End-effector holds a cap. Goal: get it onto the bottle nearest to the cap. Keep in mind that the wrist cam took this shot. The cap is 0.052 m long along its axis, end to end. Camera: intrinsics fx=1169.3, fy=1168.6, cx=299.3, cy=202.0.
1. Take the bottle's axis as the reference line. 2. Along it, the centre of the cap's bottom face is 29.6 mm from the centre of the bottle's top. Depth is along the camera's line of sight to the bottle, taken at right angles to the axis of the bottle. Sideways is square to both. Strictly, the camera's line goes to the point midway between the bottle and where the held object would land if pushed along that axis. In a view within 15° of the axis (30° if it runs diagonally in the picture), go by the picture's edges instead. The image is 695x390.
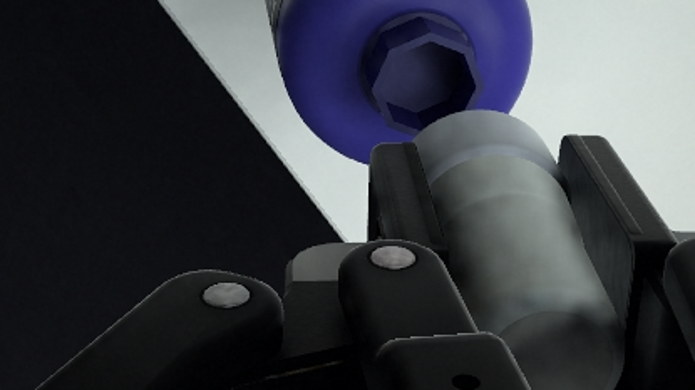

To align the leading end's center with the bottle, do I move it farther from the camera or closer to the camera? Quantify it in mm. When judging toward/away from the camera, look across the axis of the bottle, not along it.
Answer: Closer, 6.0 mm
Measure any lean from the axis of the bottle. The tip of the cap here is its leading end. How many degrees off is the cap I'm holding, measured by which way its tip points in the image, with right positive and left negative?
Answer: 3°
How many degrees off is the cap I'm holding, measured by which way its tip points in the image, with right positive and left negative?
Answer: 3°
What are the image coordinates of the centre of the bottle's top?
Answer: [428, 87]
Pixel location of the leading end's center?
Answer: [473, 184]
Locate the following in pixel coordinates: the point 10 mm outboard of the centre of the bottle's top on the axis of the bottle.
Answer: [439, 106]
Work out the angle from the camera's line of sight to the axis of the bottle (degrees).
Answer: 21°
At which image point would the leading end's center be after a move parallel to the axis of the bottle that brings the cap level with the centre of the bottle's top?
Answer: [437, 118]
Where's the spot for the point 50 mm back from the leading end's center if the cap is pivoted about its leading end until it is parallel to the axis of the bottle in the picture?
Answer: [566, 355]
